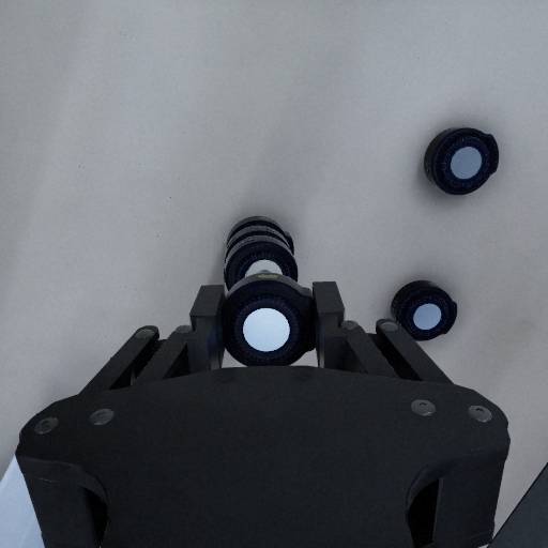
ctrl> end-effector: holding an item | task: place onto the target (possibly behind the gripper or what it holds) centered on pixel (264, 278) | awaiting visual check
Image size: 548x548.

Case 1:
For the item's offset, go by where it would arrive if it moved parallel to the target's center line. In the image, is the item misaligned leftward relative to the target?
Yes
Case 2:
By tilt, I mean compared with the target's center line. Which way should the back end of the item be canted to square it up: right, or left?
It should be canted right.
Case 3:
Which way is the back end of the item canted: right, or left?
It's canted left.
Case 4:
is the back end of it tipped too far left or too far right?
left
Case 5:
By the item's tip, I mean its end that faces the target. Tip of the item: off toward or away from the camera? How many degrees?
Away, 5.0°
